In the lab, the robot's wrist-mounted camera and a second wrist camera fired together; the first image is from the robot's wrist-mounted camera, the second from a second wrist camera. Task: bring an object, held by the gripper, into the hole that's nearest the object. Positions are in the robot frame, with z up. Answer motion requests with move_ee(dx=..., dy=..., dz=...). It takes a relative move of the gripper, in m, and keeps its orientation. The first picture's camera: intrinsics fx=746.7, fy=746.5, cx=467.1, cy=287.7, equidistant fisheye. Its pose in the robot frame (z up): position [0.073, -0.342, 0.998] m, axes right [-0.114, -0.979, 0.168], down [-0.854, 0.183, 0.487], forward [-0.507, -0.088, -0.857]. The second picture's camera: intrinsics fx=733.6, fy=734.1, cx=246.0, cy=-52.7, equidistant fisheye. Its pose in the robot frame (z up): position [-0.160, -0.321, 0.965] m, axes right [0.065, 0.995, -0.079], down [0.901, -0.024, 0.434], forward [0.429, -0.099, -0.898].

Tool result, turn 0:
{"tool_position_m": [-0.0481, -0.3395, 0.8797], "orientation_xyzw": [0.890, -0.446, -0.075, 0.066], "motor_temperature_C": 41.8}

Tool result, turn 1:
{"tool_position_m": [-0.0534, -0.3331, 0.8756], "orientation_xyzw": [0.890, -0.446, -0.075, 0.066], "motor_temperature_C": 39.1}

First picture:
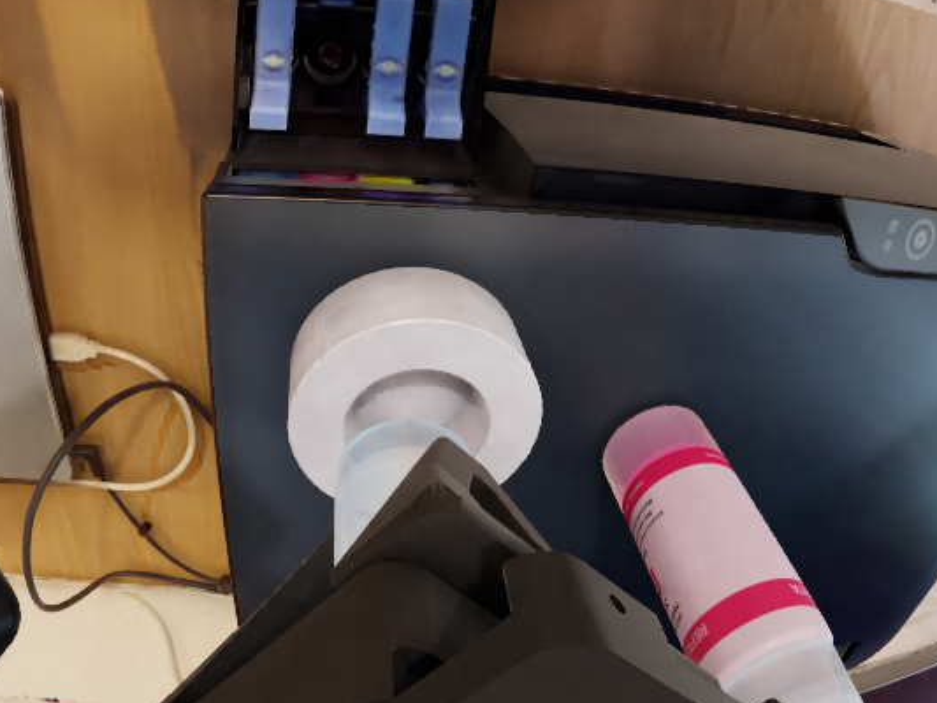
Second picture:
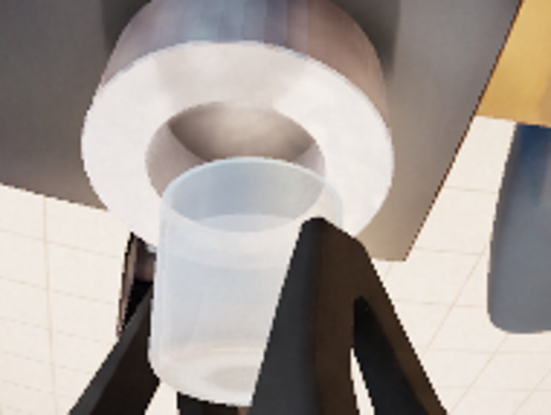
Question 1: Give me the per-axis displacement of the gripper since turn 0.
[-0.0053, 0.0064, -0.0041]
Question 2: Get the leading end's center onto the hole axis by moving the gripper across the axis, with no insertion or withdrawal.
move_ee(dx=0.0031, dy=-0.0048, dz=0.0000)
